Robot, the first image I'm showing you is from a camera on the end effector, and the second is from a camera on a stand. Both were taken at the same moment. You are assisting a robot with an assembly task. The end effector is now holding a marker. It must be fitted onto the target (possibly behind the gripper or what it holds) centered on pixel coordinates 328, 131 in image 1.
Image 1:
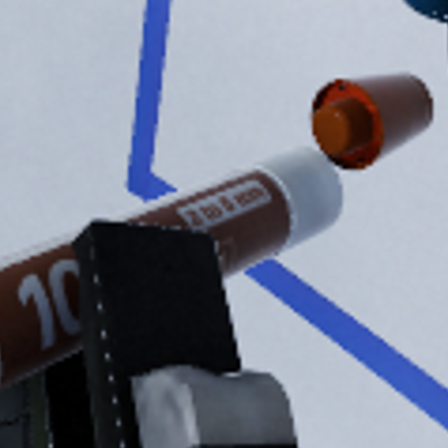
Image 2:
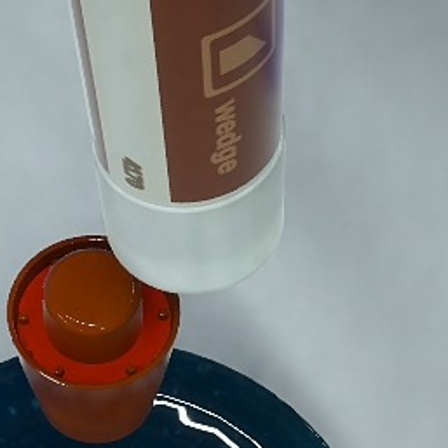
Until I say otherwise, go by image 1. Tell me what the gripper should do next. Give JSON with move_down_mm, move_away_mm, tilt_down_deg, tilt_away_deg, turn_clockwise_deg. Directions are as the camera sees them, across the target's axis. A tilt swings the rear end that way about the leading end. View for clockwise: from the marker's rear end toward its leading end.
{"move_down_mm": -9.2, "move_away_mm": -8.0, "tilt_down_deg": -1, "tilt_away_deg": 5, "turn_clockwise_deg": 0}
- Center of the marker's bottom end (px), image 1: (307, 189)
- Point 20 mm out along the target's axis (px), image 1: (259, 155)
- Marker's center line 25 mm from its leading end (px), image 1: (226, 224)
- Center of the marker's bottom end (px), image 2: (193, 220)
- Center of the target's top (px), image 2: (91, 287)
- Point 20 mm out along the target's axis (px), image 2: (87, 192)
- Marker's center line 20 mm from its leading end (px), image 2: (184, 108)
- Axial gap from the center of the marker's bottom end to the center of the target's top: 3.4 mm
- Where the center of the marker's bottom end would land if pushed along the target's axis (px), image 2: (192, 235)
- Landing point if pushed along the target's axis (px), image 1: (317, 185)

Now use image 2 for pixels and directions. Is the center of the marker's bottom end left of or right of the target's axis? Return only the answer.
Right
